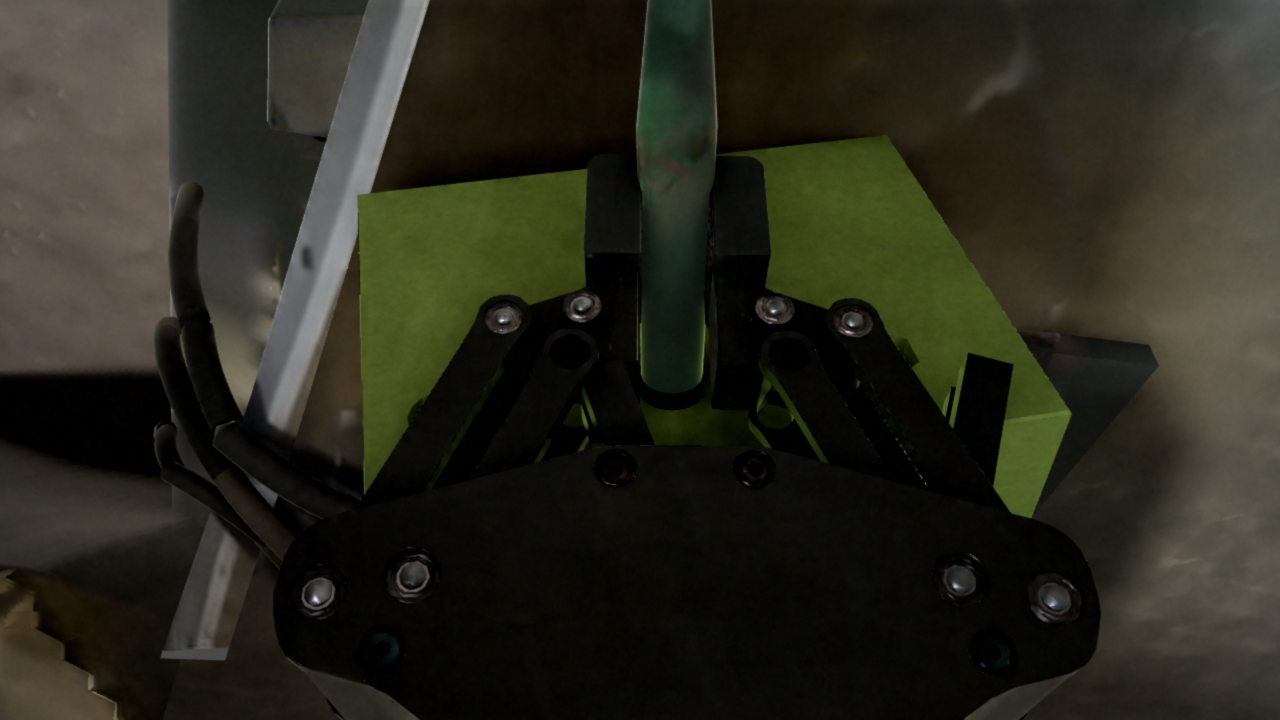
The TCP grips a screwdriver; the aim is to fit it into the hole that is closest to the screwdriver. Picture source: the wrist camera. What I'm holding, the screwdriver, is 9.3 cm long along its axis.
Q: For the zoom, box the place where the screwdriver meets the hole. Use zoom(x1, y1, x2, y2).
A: zoom(520, 220, 800, 500)
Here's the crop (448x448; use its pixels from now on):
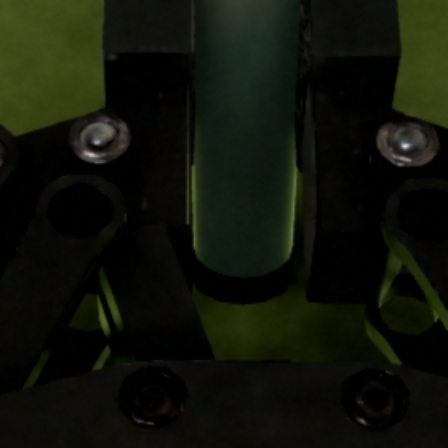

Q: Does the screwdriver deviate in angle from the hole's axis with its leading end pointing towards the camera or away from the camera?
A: Towards

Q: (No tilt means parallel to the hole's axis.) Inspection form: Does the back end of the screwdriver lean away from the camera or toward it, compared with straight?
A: The back end leans 5° away from the camera.

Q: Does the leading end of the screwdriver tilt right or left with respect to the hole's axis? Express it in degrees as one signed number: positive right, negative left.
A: 0

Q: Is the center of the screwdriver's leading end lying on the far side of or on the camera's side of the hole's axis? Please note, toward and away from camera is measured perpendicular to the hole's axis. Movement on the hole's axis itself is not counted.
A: Far side

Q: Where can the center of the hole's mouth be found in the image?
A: (241, 263)

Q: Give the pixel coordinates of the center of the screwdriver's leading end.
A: (242, 253)

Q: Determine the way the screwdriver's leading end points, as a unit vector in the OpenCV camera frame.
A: [0.00, 0.78, 0.62]

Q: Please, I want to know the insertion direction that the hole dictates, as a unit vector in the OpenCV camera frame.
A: [0.00, 0.72, 0.69]

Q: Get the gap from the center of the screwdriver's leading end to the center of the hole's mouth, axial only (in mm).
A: 0.7 mm

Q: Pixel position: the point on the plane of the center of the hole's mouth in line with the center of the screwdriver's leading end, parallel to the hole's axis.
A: (242, 258)

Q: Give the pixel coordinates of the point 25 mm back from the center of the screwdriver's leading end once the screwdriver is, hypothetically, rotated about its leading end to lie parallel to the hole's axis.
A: (247, 60)
